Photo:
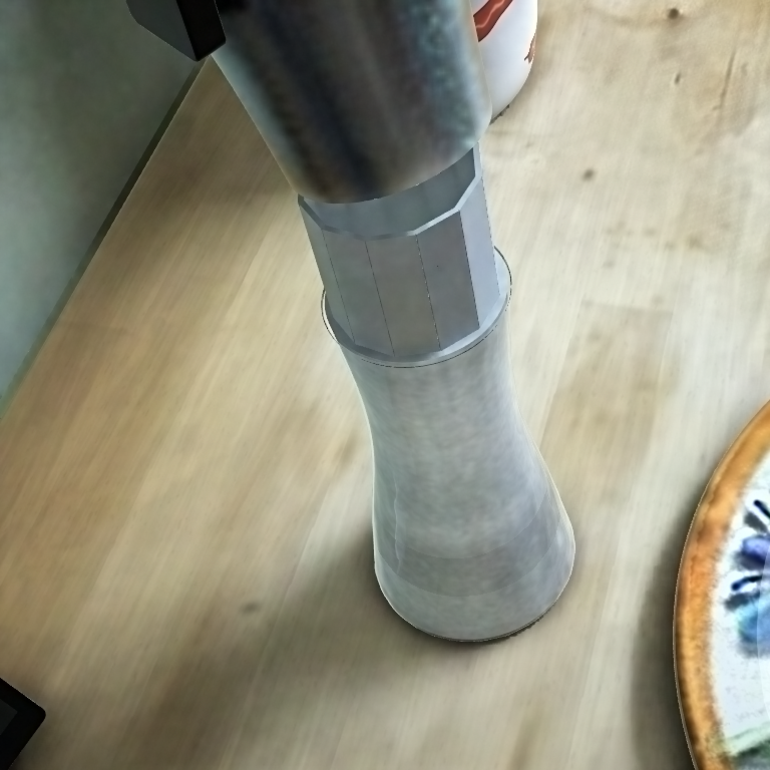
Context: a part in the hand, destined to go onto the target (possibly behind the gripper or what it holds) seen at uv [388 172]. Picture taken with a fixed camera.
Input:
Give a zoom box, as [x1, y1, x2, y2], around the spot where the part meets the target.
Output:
[170, 0, 580, 410]
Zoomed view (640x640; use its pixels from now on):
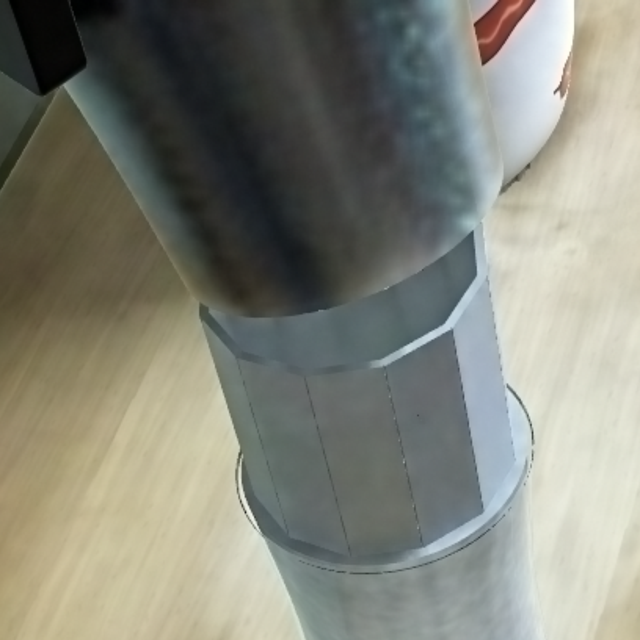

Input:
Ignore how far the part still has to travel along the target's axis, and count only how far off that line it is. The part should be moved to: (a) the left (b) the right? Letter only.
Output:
a

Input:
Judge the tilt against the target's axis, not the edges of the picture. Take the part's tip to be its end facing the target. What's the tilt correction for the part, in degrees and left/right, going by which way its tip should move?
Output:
8° left

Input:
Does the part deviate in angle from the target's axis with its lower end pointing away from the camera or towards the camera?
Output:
Towards

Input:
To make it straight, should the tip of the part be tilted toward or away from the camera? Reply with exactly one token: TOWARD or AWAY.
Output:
AWAY

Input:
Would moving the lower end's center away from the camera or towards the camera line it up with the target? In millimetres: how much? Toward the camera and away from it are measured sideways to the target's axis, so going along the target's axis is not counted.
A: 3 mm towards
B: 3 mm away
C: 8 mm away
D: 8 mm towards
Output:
A

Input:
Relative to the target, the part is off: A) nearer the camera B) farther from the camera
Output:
B
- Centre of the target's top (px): [340, 269]
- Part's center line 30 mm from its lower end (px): [265, 24]
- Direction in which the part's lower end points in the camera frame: [0.33, 0.72, 0.61]
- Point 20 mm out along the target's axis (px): [315, 159]
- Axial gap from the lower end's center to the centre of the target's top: 7 mm
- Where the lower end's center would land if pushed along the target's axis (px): [348, 254]
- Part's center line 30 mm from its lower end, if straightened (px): [301, 39]
